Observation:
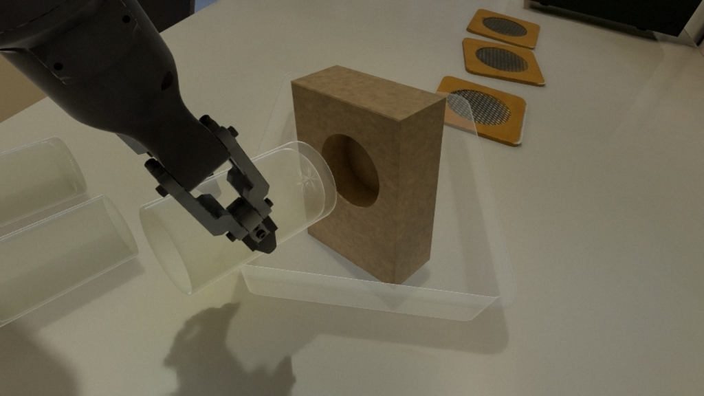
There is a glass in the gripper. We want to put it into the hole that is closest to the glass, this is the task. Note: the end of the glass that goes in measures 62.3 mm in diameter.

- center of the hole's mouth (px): (348, 172)
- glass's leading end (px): (311, 177)
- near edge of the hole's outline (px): (372, 160)
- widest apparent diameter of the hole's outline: 81 px
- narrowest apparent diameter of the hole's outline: 48 px
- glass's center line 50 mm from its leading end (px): (257, 205)
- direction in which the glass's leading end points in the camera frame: [0.70, -0.41, 0.58]
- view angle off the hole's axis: 53°
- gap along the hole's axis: 36.5 mm
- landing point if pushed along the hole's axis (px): (344, 160)
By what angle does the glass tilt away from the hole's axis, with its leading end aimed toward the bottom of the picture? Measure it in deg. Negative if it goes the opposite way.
1
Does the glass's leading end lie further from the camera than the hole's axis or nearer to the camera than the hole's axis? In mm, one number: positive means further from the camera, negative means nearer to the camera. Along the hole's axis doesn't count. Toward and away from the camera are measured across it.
-2.9
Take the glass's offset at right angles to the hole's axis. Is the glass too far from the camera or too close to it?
Too close to the camera, by 2.9 mm.
